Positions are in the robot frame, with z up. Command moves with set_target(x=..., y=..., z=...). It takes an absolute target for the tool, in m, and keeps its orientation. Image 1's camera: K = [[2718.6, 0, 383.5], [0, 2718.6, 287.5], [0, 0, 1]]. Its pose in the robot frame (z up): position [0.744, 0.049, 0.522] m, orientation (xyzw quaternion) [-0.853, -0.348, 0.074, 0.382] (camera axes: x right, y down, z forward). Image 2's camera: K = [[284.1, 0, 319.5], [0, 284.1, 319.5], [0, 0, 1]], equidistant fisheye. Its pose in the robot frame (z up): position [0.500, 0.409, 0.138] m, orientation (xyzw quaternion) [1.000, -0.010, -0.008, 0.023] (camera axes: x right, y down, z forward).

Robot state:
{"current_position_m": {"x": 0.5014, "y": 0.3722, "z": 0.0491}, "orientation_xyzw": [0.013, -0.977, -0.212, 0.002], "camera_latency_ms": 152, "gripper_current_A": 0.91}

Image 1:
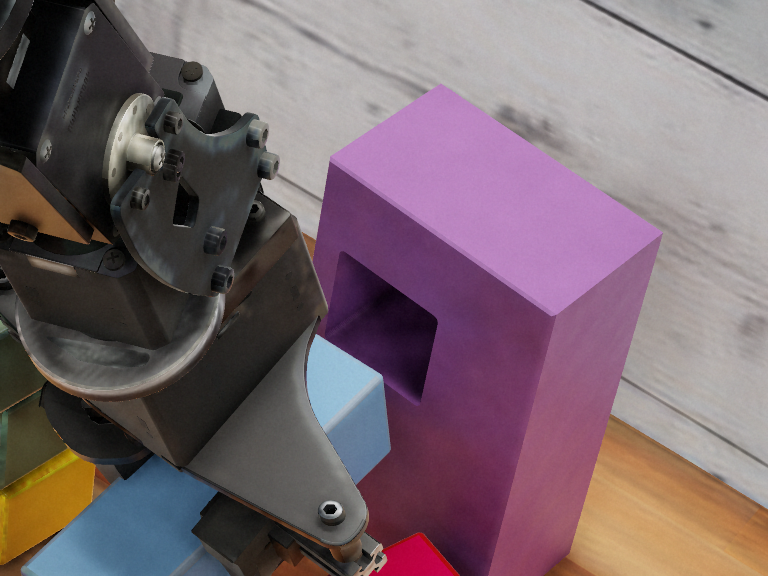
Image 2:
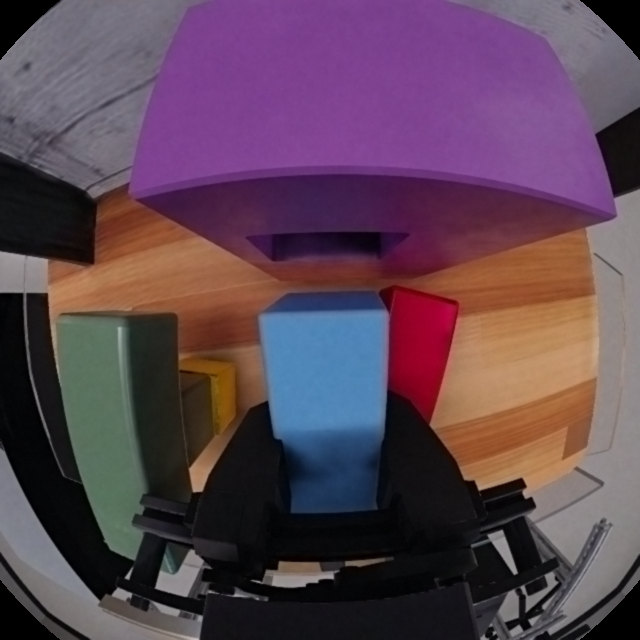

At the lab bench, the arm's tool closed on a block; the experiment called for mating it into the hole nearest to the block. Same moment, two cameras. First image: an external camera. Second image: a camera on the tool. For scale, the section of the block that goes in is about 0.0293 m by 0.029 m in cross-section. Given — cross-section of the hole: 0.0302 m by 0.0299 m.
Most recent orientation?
[0.013, -0.977, -0.212, 0.002]

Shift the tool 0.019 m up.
set_target(x=0.5014, y=0.3722, z=0.0681)
